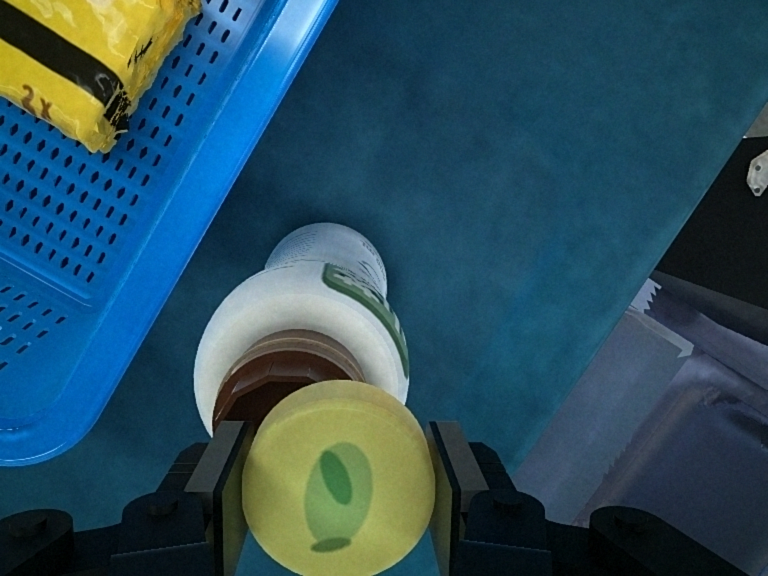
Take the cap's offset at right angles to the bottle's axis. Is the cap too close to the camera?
No.
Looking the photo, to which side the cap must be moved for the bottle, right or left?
Left
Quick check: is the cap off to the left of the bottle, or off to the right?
It's off to the right.
